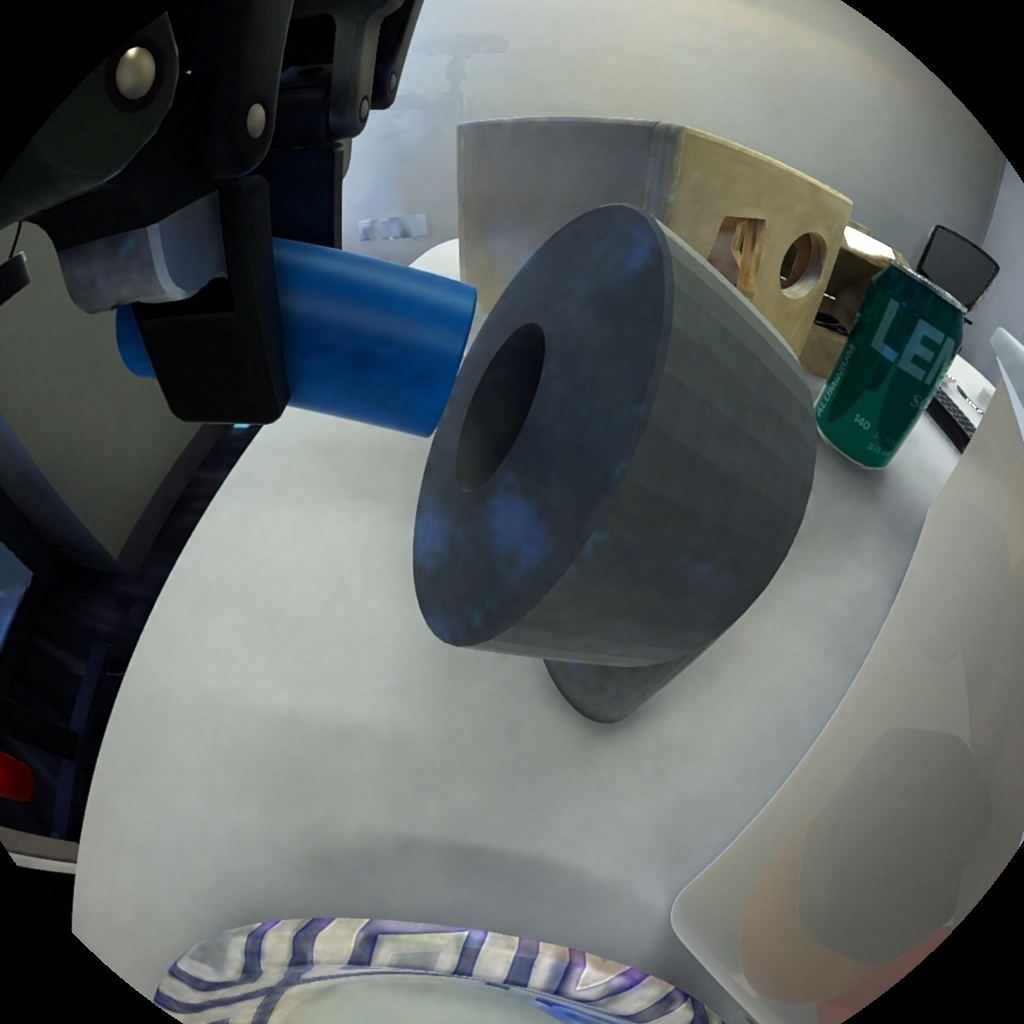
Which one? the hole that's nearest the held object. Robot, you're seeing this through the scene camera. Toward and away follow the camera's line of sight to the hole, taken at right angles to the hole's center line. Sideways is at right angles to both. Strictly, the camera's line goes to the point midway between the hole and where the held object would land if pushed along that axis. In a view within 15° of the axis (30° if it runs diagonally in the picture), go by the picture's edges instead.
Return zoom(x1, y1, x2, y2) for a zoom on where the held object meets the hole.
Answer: zoom(190, 120, 680, 610)
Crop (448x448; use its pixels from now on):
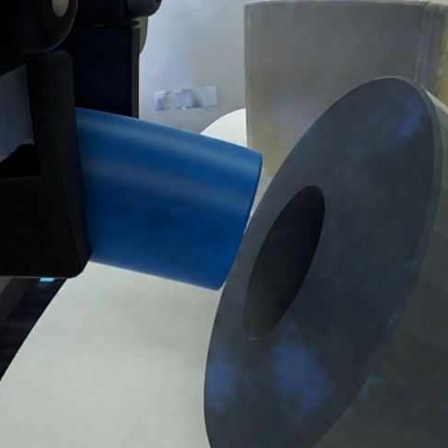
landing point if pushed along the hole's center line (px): (287, 242)
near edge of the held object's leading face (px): (247, 223)
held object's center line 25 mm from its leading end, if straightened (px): (120, 177)
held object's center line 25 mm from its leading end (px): (117, 190)
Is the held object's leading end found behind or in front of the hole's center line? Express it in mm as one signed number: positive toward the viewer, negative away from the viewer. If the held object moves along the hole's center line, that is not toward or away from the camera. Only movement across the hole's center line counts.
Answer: 1
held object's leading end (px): (237, 221)
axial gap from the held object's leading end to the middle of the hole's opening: 11 mm
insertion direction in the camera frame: [0.86, 0.28, 0.43]
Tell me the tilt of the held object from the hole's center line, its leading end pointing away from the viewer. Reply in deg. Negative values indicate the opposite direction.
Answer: -3
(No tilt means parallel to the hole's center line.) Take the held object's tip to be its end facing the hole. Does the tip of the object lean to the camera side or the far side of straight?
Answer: It leans to the camera side, by 3°.
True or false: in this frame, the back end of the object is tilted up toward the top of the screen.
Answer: False
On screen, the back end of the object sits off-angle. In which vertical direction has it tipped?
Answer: Down
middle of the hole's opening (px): (278, 260)
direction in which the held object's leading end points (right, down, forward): [0.92, 0.20, 0.34]
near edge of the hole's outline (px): (306, 275)
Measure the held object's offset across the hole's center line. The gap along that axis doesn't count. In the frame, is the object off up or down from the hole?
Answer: up
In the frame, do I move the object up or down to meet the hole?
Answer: down
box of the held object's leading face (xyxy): [216, 153, 263, 291]
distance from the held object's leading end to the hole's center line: 4 mm
